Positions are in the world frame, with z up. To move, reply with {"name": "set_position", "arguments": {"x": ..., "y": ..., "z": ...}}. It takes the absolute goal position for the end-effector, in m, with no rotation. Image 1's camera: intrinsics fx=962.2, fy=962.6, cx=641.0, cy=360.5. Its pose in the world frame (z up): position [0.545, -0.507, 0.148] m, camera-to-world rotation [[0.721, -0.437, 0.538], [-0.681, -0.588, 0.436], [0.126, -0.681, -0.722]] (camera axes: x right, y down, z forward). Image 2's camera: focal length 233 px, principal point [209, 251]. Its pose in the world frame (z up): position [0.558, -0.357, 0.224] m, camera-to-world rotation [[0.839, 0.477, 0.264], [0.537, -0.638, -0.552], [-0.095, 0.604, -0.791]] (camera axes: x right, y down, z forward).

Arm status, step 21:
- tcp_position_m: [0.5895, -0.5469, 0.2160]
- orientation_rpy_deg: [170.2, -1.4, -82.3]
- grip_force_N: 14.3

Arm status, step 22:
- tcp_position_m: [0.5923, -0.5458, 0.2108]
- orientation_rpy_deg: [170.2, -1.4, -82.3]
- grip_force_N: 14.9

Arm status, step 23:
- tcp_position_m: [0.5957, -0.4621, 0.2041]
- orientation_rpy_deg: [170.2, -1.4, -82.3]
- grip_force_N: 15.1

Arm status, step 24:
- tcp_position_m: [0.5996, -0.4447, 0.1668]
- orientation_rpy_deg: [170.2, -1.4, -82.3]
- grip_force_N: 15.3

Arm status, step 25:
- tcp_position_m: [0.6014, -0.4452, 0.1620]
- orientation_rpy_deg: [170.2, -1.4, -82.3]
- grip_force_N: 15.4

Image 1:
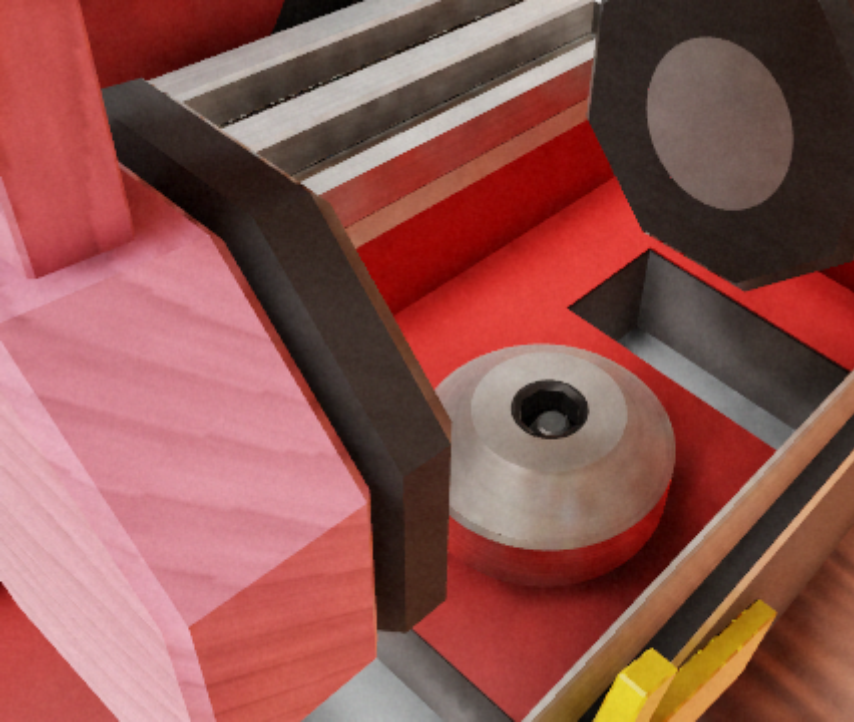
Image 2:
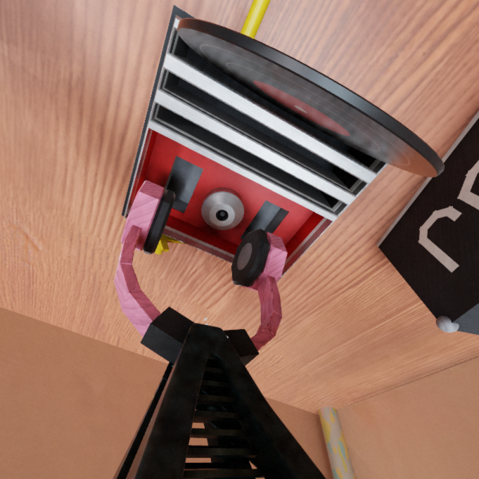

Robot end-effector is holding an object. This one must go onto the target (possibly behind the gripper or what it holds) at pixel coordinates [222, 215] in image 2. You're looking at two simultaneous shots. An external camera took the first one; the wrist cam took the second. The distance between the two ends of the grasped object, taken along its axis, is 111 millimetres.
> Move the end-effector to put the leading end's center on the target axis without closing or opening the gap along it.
{"name": "set_position", "arguments": {"x": 0.6111, "y": -0.4395, "z": 0.1620}}

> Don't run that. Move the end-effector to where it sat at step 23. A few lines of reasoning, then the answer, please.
Now at [0.6014, -0.4452, 0.1620]
Move by [-0.0057, -0.0169, 0.0421]
x: 0.6014 - 0.0057 = 0.5957
y: -0.4452 - 0.0169 = -0.4621
z: 0.1620 + 0.0421 = 0.2041
Answer: {"name": "set_position", "arguments": {"x": 0.5957, "y": -0.4621, "z": 0.2041}}
